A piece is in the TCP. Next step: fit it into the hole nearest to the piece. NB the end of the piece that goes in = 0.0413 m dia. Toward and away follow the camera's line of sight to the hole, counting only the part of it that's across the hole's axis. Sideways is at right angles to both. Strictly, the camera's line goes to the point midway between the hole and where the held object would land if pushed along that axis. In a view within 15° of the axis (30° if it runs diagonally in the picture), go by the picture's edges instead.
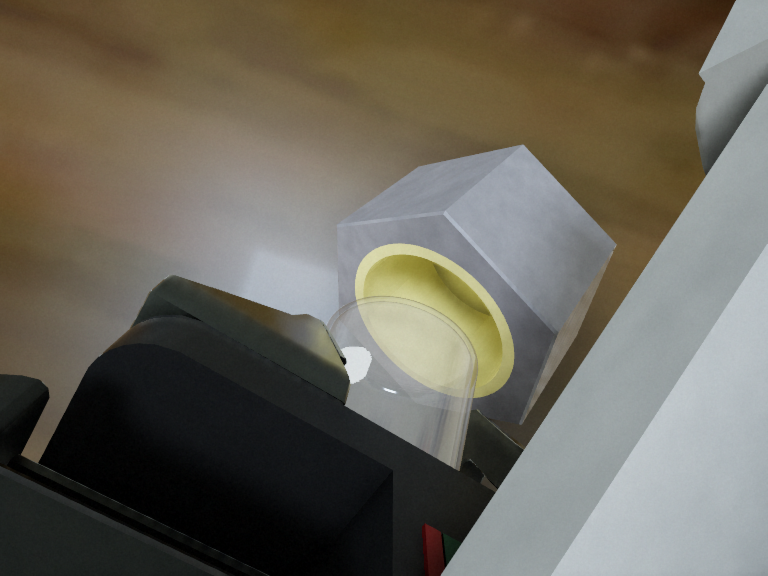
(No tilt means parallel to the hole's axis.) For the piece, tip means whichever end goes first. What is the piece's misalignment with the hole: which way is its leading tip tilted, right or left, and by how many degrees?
Left, 20 degrees
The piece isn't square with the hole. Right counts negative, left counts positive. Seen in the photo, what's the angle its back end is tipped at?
-20°
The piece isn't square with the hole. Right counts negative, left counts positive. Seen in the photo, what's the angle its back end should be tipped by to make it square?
20°
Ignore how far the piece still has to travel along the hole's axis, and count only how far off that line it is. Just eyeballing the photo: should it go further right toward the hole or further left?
It should go further right.
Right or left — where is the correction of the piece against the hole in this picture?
Right
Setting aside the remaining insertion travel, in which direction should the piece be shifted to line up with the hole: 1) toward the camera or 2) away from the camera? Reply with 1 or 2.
1
